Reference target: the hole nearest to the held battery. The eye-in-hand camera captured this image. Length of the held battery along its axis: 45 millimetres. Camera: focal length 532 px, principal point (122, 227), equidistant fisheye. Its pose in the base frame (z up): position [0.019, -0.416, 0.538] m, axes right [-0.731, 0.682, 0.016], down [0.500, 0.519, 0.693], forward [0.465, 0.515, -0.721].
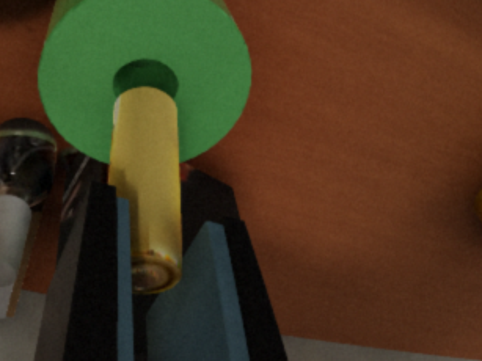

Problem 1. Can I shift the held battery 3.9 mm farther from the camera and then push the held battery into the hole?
Not yet. Swing the held battery's back end 5° right and 9° closer to the camera, pivoting on its leading end. Then make that move, and guide it straight in.

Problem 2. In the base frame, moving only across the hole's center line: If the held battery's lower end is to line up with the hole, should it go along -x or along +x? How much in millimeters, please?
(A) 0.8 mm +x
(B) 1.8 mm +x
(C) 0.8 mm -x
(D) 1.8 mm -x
B

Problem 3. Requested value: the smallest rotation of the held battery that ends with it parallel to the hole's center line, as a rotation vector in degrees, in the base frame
[5, -9, 0]

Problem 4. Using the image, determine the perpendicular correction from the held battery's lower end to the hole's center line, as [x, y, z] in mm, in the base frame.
[1.8, 3.5, 0.0]
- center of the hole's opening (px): (145, 85)
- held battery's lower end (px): (145, 107)
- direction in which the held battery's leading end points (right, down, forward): [0.05, -0.81, 0.59]
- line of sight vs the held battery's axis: 41°
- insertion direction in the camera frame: [-0.02, -0.69, 0.72]
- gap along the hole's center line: 17.6 mm
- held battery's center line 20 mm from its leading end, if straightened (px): (150, 159)
